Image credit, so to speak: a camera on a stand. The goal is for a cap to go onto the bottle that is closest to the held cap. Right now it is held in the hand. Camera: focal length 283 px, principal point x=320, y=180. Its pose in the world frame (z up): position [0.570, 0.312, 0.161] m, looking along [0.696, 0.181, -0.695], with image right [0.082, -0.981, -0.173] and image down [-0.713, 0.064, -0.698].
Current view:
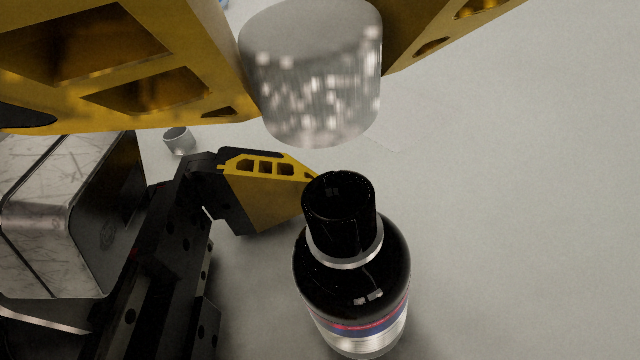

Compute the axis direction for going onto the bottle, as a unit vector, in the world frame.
[0.00, 0.00, -1.00]

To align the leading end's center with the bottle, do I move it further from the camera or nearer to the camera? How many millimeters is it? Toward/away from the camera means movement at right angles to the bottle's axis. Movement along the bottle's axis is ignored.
Nearer, 0.5 mm

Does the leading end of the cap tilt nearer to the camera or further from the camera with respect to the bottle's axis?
Further

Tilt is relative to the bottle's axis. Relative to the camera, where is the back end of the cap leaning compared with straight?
Toward the camera

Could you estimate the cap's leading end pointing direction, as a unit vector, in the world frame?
[0.12, 0.06, -0.99]

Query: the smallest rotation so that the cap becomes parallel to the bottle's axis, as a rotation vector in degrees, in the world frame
[-3, 7, 0]

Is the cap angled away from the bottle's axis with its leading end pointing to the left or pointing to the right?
Left

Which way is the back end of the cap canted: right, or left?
It's canted right.

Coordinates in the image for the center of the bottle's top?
x=337, y=195

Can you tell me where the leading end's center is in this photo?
x=320, y=107

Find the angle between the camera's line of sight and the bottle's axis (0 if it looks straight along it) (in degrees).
42 degrees

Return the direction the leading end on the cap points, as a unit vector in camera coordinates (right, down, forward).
[0.12, 0.61, 0.78]

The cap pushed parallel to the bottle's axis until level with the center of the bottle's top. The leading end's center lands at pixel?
x=337, y=194

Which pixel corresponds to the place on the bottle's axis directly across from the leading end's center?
x=319, y=108

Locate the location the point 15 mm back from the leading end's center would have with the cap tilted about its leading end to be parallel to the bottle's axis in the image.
x=307, y=41
